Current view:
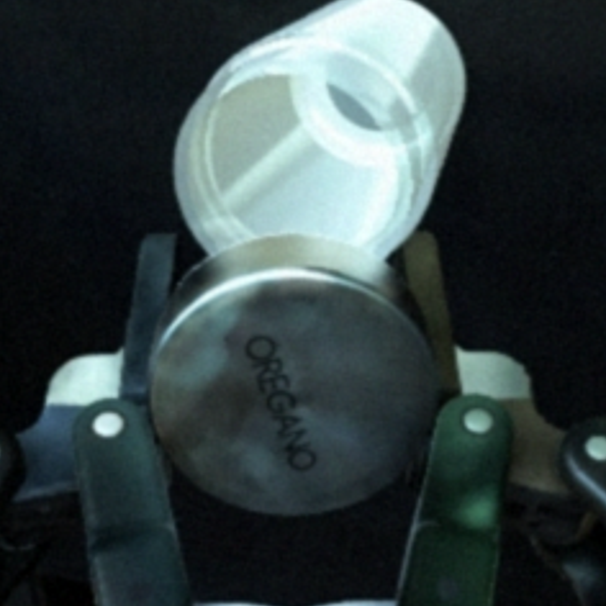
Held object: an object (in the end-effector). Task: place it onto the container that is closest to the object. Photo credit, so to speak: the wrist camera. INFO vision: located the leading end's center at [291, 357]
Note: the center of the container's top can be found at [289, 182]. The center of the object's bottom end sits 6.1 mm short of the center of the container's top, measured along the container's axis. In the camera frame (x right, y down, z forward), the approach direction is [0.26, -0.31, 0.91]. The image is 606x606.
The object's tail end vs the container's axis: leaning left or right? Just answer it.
Right
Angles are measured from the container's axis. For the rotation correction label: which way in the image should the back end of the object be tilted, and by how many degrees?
Left, 15°
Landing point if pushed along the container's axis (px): [300, 340]
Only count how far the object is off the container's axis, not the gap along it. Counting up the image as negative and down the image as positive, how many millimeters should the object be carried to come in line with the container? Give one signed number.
-27.3 mm
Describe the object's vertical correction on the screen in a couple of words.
Move it up
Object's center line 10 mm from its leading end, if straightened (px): [275, 388]
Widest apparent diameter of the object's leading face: 275 px
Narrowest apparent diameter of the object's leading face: 234 px
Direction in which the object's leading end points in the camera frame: [0.00, -0.37, 0.93]
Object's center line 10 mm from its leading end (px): [293, 391]
